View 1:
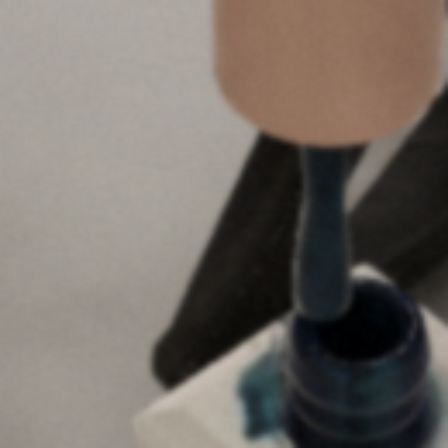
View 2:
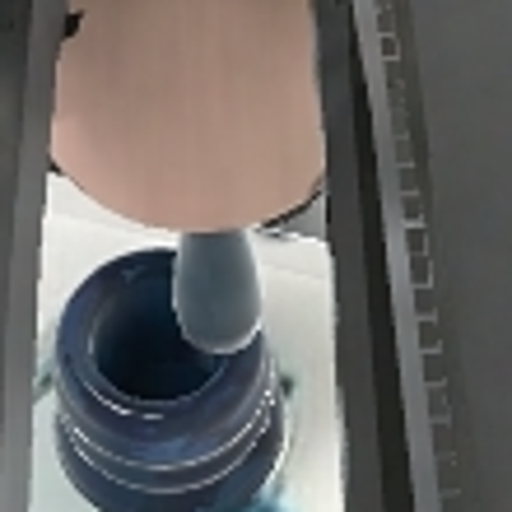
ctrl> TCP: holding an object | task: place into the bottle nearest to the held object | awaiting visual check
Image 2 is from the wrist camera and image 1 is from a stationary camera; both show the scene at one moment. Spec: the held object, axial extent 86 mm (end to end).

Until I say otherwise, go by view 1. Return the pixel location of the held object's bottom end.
(321, 309)
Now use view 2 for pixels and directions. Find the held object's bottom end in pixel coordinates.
(220, 325)
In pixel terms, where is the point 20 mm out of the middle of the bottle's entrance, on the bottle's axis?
(137, 165)
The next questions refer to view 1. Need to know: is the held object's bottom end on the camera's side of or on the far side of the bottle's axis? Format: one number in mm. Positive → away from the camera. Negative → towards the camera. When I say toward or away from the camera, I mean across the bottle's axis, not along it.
-2.3
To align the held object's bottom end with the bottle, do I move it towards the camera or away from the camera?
away
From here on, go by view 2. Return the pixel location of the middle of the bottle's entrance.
(158, 333)
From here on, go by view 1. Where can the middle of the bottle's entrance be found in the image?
(358, 321)
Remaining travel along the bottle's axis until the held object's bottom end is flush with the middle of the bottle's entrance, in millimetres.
4.1 mm
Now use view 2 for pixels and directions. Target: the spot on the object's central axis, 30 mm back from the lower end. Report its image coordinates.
(198, 30)
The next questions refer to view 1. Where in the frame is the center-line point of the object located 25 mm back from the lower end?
(327, 68)
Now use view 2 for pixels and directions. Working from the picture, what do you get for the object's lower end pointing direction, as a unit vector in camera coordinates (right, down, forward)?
[-0.01, 0.44, 0.90]
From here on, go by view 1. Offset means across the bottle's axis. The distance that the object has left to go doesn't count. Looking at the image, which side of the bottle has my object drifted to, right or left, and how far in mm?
Left, 3.0 mm
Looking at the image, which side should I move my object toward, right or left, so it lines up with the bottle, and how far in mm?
Right, 3.0 mm
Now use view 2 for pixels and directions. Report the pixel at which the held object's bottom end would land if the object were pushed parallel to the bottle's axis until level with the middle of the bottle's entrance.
(222, 356)
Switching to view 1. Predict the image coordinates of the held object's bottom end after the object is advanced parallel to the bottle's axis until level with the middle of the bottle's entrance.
(322, 342)
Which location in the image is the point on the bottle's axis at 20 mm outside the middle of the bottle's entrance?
(361, 142)
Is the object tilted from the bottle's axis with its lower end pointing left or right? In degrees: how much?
left, 1.4°
